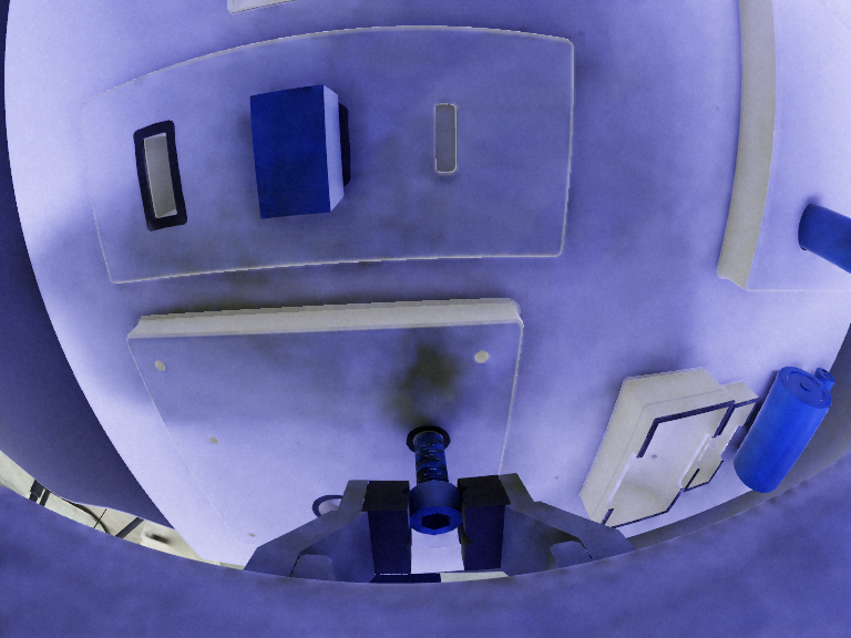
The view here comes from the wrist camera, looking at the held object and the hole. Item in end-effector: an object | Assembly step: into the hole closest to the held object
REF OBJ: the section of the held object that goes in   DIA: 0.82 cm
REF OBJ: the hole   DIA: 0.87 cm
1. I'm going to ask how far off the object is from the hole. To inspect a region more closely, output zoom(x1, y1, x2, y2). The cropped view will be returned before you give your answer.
zoom(360, 390, 530, 560)
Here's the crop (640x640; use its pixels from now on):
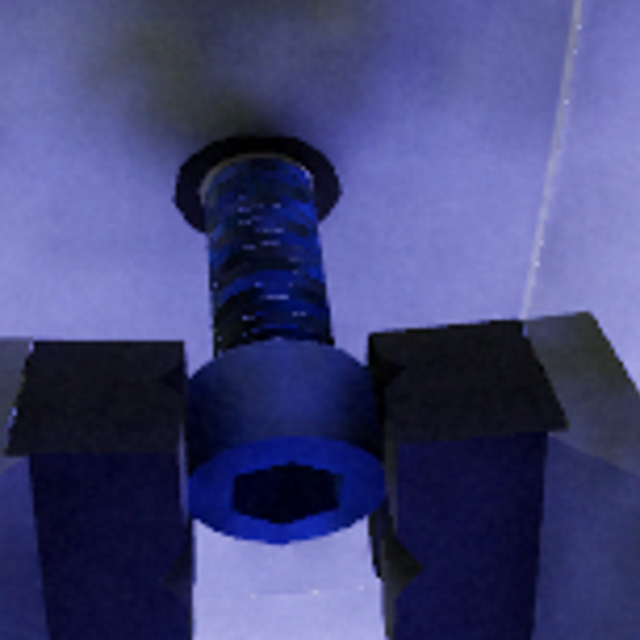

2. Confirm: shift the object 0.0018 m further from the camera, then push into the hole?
No. Swing the object's tail end 2 degrees further from the camera, pivoting on its leading end. Then make that move, and guide it straight in.
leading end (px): [258, 190]
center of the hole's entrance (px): [256, 191]
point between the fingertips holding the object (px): [277, 415]
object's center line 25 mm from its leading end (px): [280, 456]
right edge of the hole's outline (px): [313, 185]
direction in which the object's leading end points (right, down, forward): [-0.05, -0.43, 0.90]
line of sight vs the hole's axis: 47 degrees
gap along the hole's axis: 0.0016 m
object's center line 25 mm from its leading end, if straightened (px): [286, 464]
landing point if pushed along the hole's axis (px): [257, 175]
